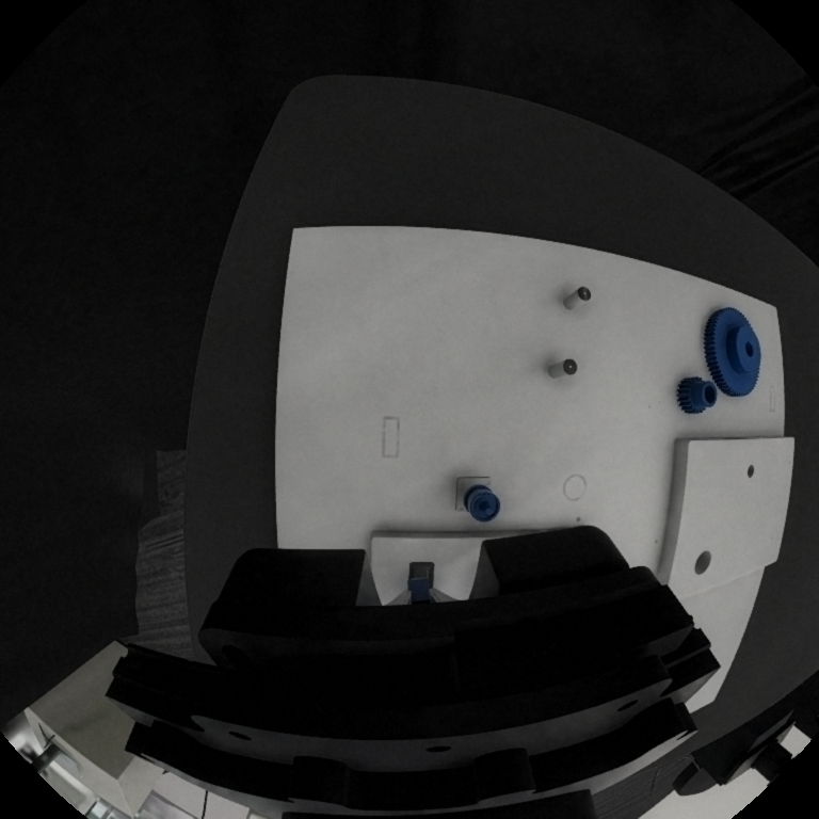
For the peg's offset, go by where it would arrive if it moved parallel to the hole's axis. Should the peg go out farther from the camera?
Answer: No
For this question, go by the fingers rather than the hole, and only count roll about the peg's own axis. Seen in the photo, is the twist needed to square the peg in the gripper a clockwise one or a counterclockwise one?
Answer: It's a clockwise twist.
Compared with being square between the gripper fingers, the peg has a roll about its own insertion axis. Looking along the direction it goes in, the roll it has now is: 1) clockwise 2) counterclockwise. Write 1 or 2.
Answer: 2
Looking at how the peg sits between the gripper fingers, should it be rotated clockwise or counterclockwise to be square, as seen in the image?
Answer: Clockwise
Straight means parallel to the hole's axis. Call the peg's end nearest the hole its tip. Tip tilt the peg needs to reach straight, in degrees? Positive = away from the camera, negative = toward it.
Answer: -13.3°
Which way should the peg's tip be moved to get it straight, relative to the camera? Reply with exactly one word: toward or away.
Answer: toward
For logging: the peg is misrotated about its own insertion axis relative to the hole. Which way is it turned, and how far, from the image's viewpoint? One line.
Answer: counterclockwise 8.2 degrees
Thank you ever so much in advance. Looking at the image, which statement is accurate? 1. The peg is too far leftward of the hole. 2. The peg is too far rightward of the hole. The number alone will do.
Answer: 1
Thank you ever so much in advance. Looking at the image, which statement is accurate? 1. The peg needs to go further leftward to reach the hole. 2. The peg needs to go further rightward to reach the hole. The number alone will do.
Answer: 2
